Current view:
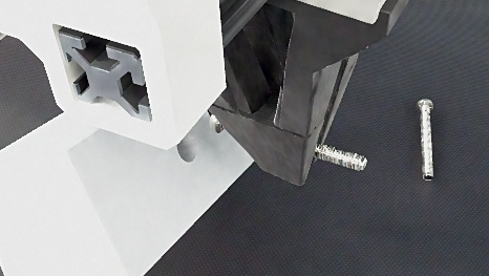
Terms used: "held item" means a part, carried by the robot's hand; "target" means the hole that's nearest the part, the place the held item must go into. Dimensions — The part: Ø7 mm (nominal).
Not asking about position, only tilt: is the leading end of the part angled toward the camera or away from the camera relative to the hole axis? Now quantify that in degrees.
Toward, 8.3 deg
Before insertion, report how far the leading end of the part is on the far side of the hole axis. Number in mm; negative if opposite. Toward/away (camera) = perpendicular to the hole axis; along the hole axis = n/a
6.7
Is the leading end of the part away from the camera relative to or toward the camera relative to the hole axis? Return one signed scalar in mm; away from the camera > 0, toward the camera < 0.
6.7
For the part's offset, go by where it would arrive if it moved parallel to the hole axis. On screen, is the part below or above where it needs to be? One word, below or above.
above
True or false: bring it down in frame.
True
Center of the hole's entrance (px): (186, 146)
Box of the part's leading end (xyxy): [206, 105, 219, 130]
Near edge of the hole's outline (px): (177, 148)
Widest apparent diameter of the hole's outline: 32 px
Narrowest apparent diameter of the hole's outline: 20 px
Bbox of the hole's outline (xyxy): [176, 130, 196, 162]
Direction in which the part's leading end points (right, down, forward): [-0.90, -0.30, 0.32]
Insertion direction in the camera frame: [-0.84, 0.12, 0.53]
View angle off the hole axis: 52.2 deg
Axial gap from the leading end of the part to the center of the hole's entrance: 5.3 mm
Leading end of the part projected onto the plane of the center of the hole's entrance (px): (197, 121)
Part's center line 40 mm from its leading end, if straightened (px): (349, 88)
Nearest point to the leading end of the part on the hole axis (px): (202, 143)
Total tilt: 27.3 deg
